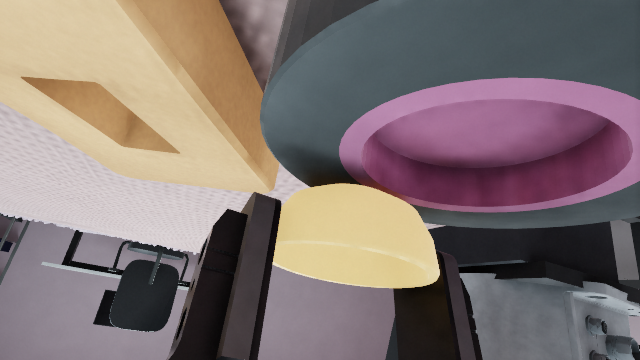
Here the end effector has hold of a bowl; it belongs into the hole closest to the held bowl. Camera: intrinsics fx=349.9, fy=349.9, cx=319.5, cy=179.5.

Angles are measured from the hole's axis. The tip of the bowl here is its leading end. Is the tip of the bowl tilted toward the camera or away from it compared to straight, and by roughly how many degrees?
Away from the camera, 4.6°

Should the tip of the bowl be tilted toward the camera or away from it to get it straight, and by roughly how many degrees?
Toward the camera, 4.6°

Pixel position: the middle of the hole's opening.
[477, 168]

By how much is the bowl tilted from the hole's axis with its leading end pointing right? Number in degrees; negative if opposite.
-0.9

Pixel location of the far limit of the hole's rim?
[457, 205]

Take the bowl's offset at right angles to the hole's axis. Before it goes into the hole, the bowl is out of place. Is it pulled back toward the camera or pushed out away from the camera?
Pushed out

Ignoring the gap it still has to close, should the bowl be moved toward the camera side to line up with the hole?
Yes

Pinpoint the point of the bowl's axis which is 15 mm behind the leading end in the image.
[347, 251]

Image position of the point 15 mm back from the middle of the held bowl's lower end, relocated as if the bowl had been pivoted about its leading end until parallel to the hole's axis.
[347, 252]

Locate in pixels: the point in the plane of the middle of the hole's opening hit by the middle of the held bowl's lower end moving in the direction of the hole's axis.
[354, 196]
